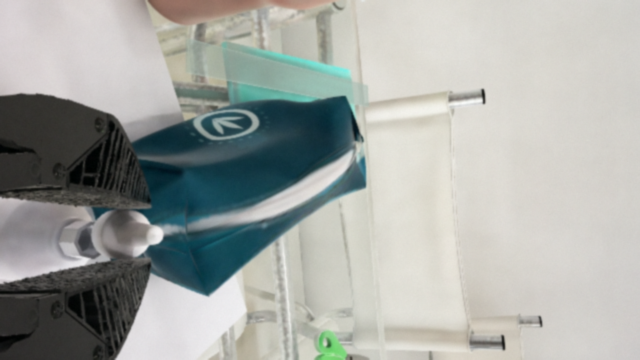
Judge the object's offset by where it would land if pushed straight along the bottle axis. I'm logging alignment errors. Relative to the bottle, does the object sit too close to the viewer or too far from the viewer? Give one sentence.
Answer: It sits too far from the viewer.
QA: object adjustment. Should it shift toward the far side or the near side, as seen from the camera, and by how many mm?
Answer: Near side, 6.7 mm
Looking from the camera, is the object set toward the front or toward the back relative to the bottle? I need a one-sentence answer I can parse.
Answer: It is set toward the back.
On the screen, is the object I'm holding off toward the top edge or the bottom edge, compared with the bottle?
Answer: top
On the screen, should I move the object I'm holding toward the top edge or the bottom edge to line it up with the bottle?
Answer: bottom
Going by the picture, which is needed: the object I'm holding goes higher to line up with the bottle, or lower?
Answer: lower
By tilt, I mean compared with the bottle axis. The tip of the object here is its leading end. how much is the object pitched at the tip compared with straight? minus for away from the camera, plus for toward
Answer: -17°
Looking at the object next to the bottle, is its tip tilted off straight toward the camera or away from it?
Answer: Its tip is tilted off away from the camera.
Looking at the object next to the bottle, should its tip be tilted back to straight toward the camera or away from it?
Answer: Its tip should be tilted back toward the camera.
